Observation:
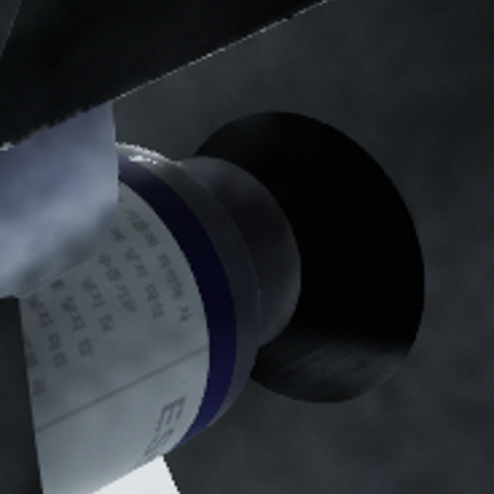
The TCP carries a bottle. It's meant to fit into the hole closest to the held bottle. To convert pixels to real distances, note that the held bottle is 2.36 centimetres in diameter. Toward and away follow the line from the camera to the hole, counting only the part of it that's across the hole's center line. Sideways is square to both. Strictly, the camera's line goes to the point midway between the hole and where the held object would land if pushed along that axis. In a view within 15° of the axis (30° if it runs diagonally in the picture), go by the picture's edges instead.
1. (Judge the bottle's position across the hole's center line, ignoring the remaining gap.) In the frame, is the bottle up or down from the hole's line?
It's up from the line in the frame.
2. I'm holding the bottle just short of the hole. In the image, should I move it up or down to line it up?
down
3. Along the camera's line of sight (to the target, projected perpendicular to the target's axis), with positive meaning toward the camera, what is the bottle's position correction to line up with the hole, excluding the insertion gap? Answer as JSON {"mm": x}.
{"mm": 2.3}
